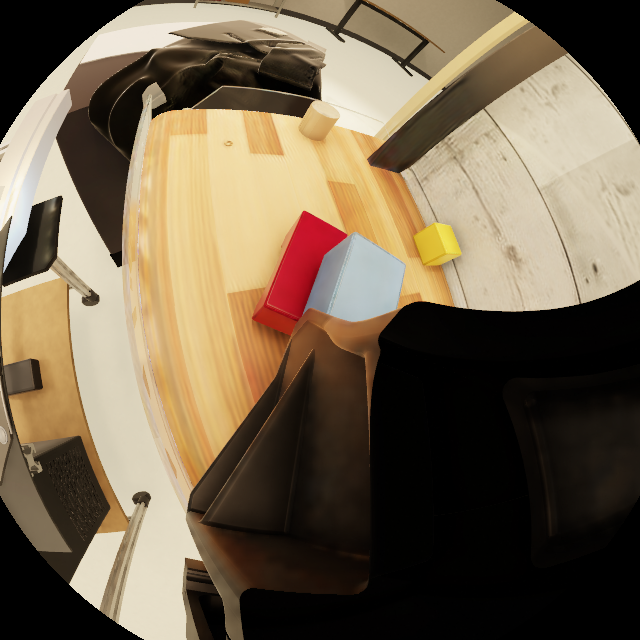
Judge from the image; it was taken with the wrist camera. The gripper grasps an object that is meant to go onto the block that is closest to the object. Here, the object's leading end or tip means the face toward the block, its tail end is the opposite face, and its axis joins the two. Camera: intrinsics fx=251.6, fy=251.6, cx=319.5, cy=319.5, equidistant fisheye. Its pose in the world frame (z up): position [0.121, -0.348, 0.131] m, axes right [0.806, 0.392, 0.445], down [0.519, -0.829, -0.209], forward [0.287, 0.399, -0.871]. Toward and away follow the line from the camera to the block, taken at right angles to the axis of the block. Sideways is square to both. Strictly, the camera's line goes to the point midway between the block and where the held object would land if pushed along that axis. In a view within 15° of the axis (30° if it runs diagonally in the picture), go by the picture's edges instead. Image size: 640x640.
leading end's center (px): (329, 323)
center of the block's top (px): (312, 263)
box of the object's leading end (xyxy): [279, 253, 370, 395]
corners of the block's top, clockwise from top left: (304, 208), (349, 233), (322, 331), (263, 305)
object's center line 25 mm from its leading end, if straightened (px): (362, 309)
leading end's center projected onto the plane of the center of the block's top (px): (325, 325)
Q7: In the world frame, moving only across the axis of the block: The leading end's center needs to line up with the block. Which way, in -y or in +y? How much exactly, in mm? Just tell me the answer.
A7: +y, 24.1 mm
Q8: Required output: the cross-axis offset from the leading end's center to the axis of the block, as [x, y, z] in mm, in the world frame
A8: [-19.5, 24.1, 0.0]
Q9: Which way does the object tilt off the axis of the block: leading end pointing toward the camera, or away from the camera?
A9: away
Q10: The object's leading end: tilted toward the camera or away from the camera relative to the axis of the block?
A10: away
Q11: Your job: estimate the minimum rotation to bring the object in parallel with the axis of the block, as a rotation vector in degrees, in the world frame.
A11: [-6, -1, 0]
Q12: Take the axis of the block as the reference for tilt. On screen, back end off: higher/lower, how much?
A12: Lower, 3°
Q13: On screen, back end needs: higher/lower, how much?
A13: Higher, 3°
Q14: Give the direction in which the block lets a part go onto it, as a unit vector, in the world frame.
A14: [0.00, 0.00, -1.00]
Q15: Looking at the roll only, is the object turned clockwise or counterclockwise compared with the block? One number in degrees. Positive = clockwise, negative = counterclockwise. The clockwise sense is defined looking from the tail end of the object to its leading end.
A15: 0
